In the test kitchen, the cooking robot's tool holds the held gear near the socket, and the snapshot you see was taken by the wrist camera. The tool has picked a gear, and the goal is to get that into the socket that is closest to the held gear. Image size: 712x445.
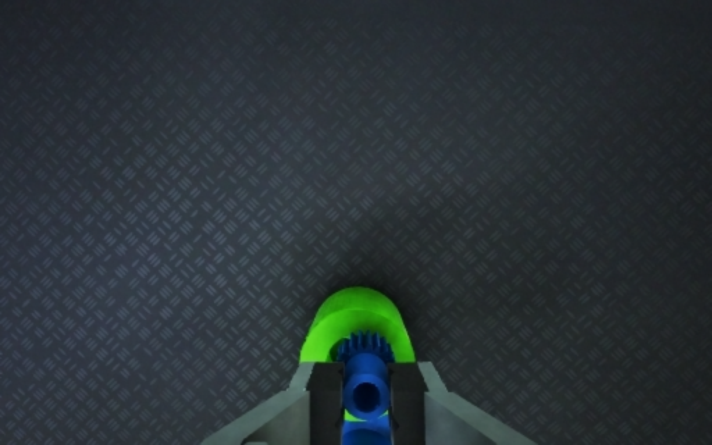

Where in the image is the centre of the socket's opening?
(357, 366)
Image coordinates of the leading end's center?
(365, 357)
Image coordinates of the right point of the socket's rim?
(389, 366)
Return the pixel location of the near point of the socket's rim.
(357, 334)
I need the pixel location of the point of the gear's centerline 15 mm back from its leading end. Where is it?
(366, 384)
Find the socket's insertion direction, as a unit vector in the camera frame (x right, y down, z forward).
[0.03, -0.04, 1.00]
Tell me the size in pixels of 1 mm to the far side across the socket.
2.3
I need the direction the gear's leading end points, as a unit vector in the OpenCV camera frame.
[0.02, -0.03, 1.00]
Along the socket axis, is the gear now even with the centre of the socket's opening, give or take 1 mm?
no
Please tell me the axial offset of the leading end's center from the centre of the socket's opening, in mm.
6
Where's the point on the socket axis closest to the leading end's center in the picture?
(356, 376)
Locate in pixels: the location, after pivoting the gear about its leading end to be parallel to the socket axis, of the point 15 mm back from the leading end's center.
(365, 385)
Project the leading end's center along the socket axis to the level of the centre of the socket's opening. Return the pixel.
(365, 347)
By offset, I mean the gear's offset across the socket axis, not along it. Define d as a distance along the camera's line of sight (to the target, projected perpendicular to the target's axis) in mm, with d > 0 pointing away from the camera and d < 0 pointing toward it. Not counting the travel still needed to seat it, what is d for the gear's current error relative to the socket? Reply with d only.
-8
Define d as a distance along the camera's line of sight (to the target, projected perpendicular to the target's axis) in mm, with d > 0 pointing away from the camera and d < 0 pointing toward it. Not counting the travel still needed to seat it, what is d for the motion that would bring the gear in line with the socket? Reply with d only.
8
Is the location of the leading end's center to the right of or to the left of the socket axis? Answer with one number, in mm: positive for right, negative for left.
3
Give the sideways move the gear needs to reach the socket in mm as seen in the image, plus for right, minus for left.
-3 mm
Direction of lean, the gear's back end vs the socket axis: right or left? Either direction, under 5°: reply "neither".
neither
